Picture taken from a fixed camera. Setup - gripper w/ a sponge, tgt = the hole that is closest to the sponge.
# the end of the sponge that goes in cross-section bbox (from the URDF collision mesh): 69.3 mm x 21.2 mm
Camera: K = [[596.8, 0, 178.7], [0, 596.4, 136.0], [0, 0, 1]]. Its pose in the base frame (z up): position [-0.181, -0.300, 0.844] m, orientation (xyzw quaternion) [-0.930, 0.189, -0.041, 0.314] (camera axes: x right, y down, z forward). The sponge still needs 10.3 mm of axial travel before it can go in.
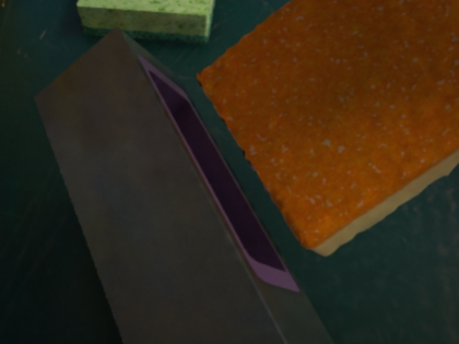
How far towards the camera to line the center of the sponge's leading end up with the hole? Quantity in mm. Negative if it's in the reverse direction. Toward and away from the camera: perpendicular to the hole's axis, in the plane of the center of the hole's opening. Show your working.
Leading end at (254, 163), hole at (213, 165)
Gap along the axis ≈ 10.3 mm
Pushed straight in, it lands at (228, 182)
Its miss has a component of 1.6 px away from the camera
Scale that way ≈ 0.71 px/mm
Offset = 1.6 / 0.71 = 2.3 mm
So: 2.3
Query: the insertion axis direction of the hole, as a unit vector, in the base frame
[-0.86, -0.01, -0.52]
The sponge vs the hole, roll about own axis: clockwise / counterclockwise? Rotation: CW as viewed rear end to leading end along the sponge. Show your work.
Across its leading end, its midline runs from (206, 88) to (312, 255)
Matched to the hole, that would run from (208, 89) to (311, 254)
So it's rolled about 2° counterclockwise
So: Counterclockwise
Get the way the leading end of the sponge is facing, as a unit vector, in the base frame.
[-0.86, -0.02, -0.51]
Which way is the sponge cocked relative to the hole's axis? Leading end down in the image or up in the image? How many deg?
0 deg
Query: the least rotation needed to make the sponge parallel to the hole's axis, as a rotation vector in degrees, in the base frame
[0, -1, 0]
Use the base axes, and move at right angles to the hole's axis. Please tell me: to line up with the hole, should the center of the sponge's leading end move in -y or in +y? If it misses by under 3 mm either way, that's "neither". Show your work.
Move down in the image ≈ -7.2 mm, along [0.27, -0.86, -0.43]
Move away from the camera ≈ -2.2 mm, along [0.44, 0.51, -0.74]
y: -7.2 × -0.86 + -2.2 × 0.51 = 5.1 mm
So: +y
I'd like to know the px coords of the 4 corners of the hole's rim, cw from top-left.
(146, 67), (187, 99), (288, 274), (249, 258)
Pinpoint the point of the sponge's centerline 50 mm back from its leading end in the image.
(390, 63)
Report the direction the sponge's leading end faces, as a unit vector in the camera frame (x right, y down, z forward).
[-0.77, 0.60, 0.23]
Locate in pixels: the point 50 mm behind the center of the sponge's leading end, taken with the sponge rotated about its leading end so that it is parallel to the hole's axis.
(390, 63)
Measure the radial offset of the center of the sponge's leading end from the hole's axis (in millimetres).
7.5 mm
